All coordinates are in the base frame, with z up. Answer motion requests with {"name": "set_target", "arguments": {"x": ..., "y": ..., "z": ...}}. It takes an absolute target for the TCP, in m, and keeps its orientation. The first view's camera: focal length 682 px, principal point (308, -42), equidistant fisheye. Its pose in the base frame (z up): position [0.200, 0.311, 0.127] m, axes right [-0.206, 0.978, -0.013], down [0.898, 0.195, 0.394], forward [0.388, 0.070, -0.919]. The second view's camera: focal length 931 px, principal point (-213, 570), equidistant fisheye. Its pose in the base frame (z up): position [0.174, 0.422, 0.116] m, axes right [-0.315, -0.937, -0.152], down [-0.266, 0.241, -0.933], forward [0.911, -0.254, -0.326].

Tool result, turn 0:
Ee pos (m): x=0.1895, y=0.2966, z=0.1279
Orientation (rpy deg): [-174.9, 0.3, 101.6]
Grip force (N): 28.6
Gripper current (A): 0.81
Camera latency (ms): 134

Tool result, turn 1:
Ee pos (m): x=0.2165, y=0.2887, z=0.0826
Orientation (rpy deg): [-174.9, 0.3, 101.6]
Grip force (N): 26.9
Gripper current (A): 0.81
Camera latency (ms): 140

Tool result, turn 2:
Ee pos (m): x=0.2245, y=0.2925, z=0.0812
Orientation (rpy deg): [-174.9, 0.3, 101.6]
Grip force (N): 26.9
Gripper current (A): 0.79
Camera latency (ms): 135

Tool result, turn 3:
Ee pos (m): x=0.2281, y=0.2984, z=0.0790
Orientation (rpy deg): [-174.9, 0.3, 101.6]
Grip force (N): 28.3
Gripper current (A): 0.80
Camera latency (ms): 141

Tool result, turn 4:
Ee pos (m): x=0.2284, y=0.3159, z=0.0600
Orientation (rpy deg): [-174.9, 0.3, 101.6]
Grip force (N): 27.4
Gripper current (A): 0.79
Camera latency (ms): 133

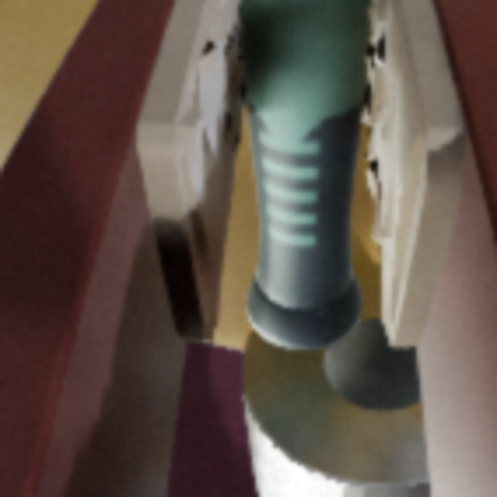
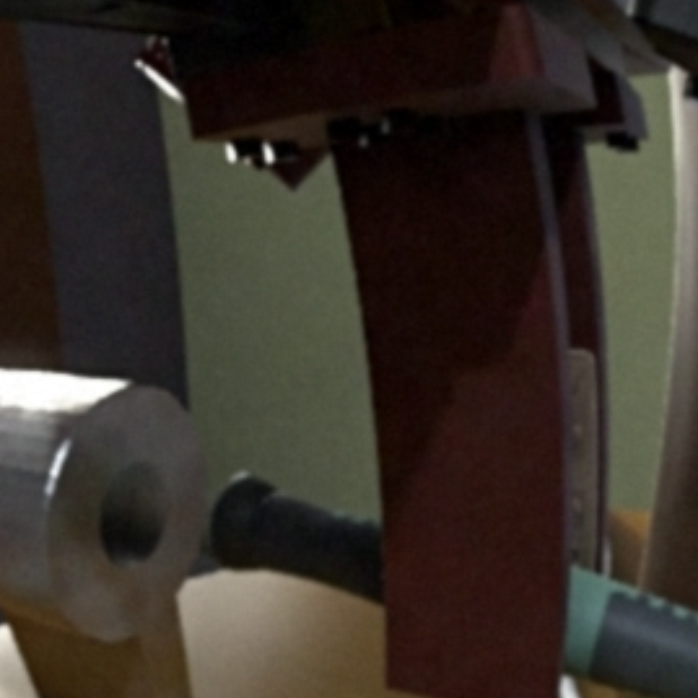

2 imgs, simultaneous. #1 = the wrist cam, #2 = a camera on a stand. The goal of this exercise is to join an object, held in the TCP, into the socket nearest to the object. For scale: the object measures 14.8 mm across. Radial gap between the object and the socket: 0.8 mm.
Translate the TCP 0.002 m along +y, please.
{"name": "set_target", "arguments": {"x": 0.2284, "y": 0.3179, "z": 0.0600}}
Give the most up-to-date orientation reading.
[-174.9, 0.3, 101.6]
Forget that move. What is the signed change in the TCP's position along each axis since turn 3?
x=0.0003, y=0.0175, z=-0.0190
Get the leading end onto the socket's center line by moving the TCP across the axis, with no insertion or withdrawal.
{"name": "set_target", "arguments": {"x": 0.2262, "y": 0.3267, "z": 0.0616}}
